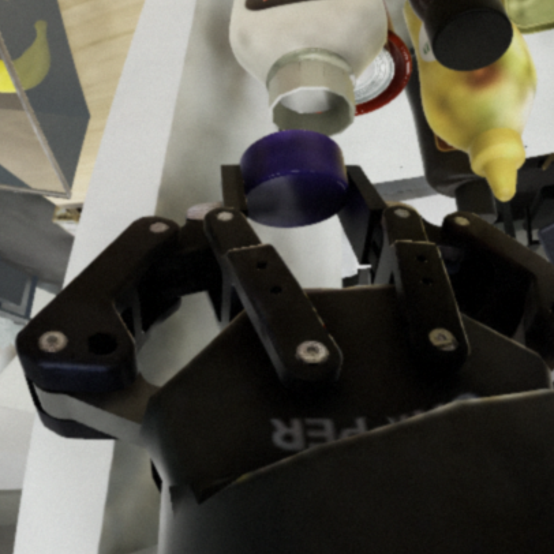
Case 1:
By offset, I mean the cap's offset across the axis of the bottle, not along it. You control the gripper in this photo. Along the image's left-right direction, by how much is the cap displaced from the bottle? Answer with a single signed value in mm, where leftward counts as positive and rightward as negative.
+9 mm
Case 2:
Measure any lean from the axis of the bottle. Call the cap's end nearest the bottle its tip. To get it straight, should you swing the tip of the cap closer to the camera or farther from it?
closer
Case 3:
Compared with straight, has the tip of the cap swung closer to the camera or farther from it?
farther
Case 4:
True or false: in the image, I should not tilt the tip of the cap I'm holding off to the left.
True
